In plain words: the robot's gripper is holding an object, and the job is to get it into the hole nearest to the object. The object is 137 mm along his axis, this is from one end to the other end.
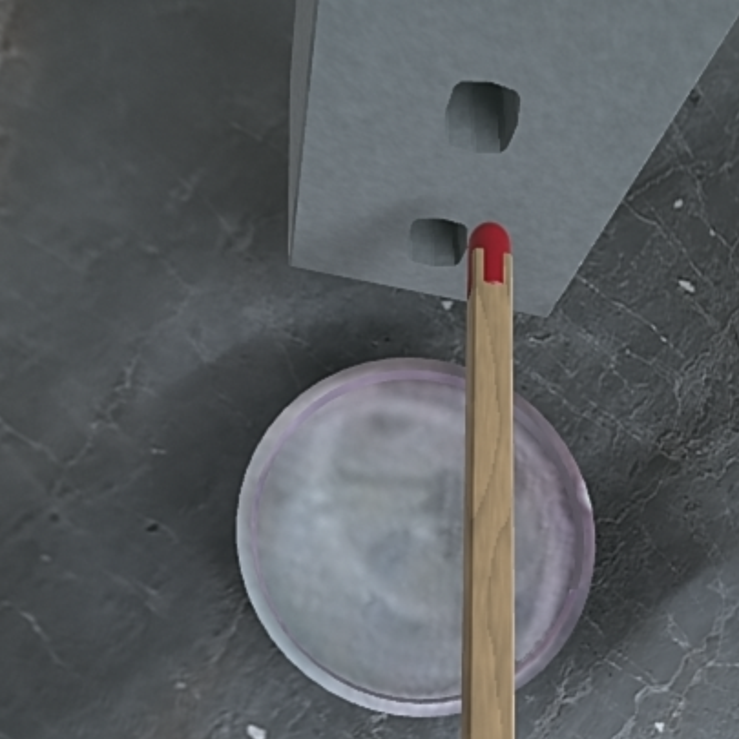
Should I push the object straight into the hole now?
No. Swing the object's tail end 4 deg right, pivoting on its leading end. Move the object 4.3 mm to the near side. Then guide it straight in.
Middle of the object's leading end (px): (489, 229)
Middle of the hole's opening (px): (481, 118)
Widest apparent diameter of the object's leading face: 34 px
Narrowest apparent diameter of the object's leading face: 29 px
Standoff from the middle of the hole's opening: 18.1 mm
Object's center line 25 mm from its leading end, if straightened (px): (498, 359)
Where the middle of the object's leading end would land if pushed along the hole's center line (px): (483, 142)
